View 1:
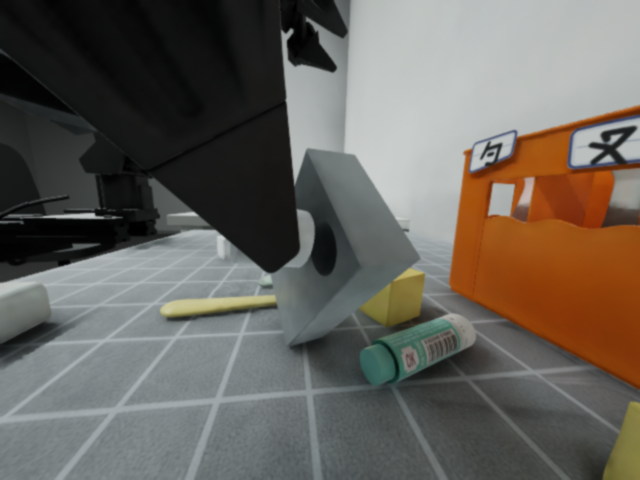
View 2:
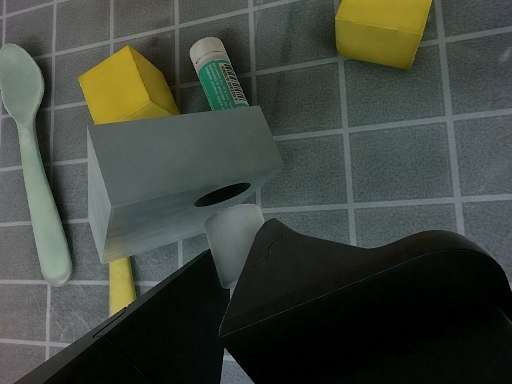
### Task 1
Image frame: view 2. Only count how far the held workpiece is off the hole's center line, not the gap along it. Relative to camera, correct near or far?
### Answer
Far
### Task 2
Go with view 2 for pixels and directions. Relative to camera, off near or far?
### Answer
Near
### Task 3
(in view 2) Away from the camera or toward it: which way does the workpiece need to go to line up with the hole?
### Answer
away
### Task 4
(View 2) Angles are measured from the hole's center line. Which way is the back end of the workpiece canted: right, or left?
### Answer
It's canted left.
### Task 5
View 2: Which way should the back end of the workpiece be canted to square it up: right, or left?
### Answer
It should be canted right.
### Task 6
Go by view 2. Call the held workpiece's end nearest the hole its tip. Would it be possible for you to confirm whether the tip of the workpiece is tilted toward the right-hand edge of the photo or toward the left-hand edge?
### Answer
It is tilted toward the right-hand edge.
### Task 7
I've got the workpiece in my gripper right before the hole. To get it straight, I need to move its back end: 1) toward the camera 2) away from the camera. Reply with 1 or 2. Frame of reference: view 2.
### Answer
2
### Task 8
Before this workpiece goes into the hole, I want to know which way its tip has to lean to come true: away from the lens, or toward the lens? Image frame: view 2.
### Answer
Toward the lens
